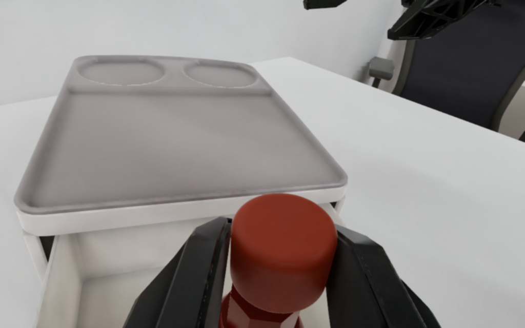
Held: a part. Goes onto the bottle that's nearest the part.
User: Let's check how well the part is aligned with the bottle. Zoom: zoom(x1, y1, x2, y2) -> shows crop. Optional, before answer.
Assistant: zoom(190, 178, 340, 328)
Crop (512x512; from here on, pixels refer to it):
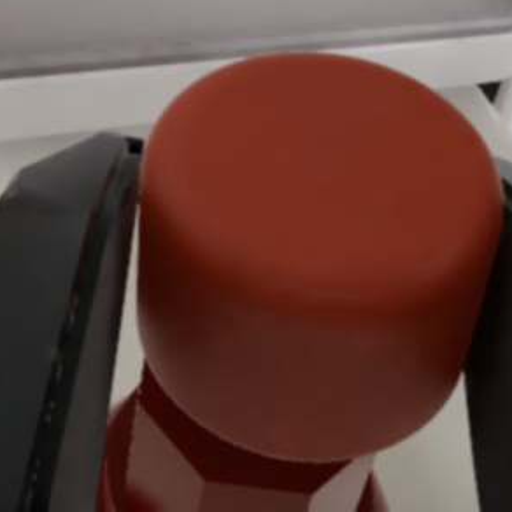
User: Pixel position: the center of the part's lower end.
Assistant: [301, 312]
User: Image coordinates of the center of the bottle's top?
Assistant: [264, 371]
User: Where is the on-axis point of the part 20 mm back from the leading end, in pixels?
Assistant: [325, 152]
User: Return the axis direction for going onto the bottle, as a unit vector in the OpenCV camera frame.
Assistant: [-0.15, 0.83, 0.54]
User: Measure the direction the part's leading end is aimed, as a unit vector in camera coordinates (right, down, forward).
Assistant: [-0.07, 0.84, 0.54]
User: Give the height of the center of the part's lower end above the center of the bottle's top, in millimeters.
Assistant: 9.8 mm
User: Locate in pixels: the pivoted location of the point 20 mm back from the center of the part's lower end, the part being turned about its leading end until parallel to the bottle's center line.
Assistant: [342, 156]
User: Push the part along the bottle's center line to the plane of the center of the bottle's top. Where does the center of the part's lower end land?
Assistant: [283, 376]
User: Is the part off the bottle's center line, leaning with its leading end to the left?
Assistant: no
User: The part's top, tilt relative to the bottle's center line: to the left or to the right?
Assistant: left
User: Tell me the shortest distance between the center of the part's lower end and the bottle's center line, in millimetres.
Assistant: 2.0 mm
